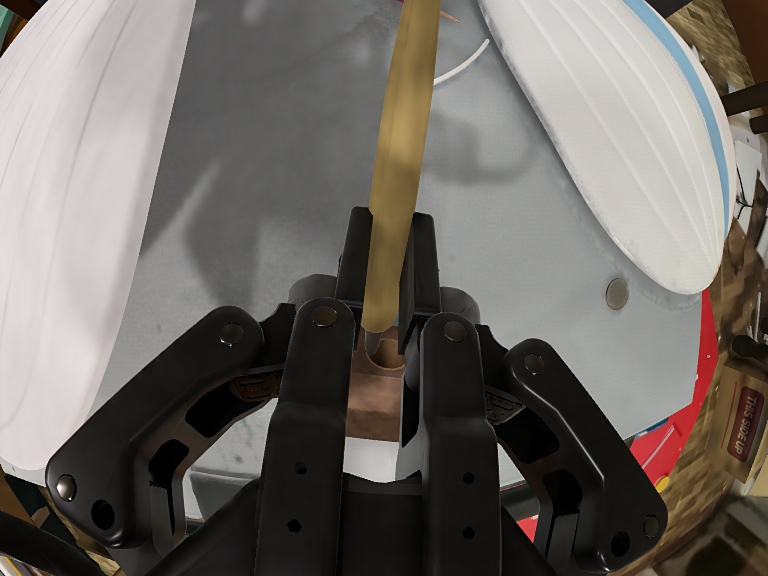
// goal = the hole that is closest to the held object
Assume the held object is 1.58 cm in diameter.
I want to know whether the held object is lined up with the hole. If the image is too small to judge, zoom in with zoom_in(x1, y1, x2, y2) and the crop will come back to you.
zoom_in(320, 250, 480, 410)
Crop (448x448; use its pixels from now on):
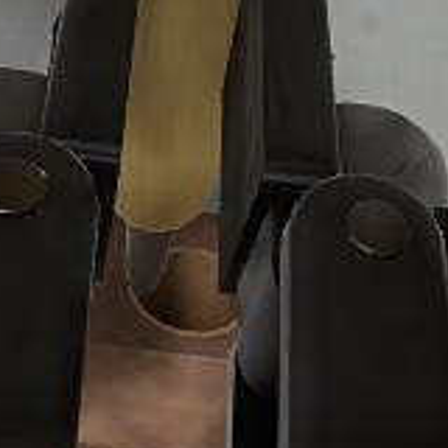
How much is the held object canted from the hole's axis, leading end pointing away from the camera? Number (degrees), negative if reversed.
5.0
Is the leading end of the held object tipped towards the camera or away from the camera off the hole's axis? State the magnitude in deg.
away, 5.0 deg
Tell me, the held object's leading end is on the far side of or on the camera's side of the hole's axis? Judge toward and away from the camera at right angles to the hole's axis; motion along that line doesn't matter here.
camera's side
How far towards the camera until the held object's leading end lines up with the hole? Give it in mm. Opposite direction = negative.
-2
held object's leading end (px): (141, 287)
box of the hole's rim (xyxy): [135, 251, 248, 331]
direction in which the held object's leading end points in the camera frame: [-0.12, 0.78, 0.62]
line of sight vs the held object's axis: 40.6 deg
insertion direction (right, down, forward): [-0.13, 0.83, 0.55]
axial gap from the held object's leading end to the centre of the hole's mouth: 1 mm
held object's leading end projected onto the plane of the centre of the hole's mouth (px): (140, 293)
